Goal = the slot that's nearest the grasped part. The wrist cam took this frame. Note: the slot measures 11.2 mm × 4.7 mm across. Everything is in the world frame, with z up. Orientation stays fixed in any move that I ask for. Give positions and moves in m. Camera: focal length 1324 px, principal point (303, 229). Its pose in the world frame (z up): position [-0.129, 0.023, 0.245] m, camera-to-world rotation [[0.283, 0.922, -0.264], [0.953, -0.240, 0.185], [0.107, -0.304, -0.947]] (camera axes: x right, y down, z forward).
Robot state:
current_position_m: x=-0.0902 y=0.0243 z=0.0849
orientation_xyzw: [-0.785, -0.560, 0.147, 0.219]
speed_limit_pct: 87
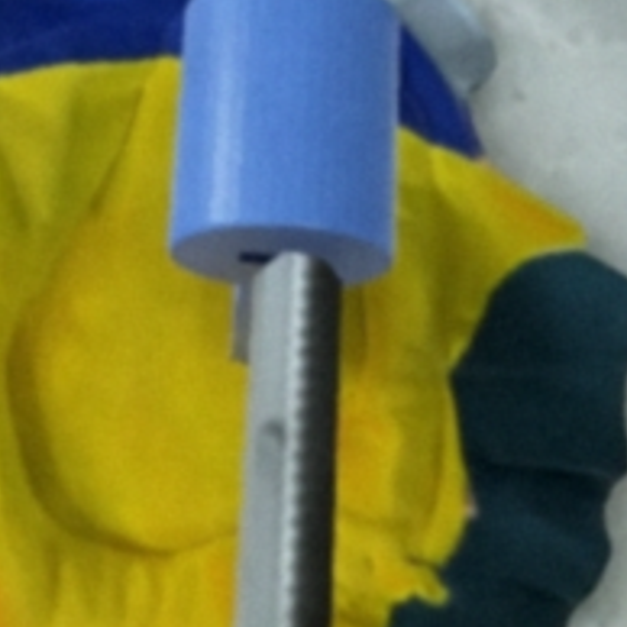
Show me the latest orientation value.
[-0.785, -0.560, 0.147, 0.219]
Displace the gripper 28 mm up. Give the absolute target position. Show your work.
Now at x=-0.0902 y=0.0243 z=0.0849
Move by x=0.0000 y=0.0000 z=0.0280
x: -0.0902 + 0.0000 = -0.0902
y: 0.0243 + 0.0000 = 0.0243
z: 0.0849 + 0.0280 = 0.1129
=> x=-0.0902 y=0.0243 z=0.1129
